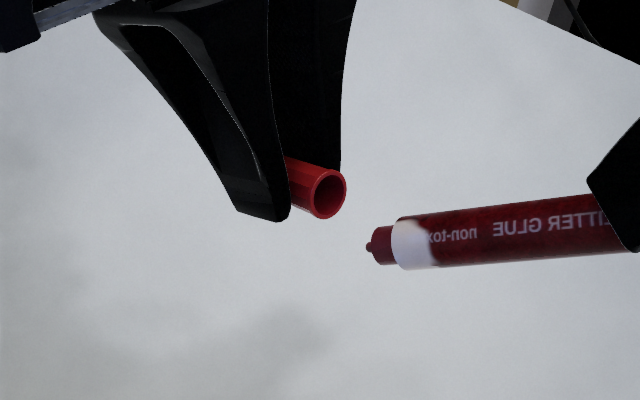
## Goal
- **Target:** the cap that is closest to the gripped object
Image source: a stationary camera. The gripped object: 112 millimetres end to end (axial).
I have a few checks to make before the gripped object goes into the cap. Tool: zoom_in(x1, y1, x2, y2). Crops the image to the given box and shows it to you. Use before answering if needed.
zoom_in(200, 50, 490, 340)
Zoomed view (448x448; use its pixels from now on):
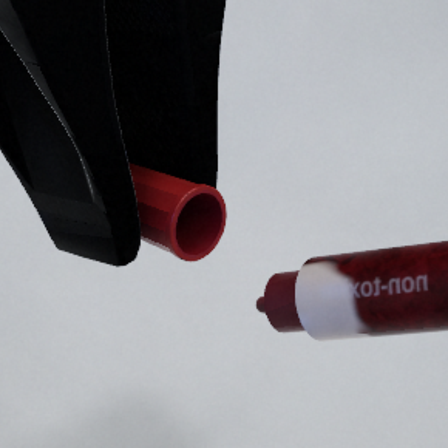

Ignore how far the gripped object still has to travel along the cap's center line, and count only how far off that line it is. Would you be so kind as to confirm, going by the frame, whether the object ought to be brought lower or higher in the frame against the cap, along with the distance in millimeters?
Higher, 9.8 mm
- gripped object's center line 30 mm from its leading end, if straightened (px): (389,359)

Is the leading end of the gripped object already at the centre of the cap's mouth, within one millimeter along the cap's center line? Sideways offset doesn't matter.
no

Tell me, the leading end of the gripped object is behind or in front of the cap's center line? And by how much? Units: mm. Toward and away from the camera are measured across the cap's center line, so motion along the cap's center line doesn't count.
in front, 0.6 mm

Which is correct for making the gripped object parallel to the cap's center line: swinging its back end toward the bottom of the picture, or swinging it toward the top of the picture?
down

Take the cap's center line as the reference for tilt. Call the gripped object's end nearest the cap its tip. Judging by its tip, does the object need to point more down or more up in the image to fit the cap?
up
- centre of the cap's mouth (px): (199,224)
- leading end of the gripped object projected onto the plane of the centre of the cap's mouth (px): (177,272)
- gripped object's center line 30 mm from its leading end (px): (404,290)
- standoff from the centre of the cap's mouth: 20.4 mm
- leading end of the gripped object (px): (257,305)
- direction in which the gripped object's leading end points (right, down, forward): [-0.77, 0.11, 0.62]
